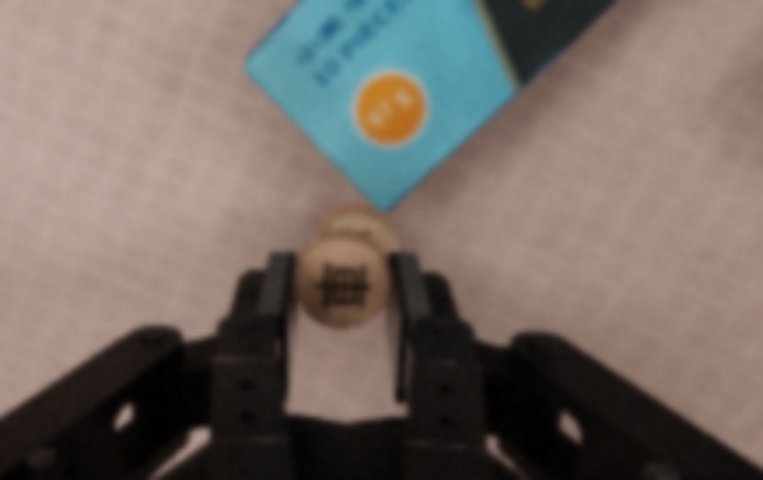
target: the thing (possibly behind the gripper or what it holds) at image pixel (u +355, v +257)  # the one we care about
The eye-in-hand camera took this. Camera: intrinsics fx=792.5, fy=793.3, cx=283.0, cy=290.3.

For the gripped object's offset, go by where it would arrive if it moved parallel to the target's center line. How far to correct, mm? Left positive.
-3.8 mm

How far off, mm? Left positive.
3.8 mm

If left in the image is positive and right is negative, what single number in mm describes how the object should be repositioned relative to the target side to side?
-3.8 mm
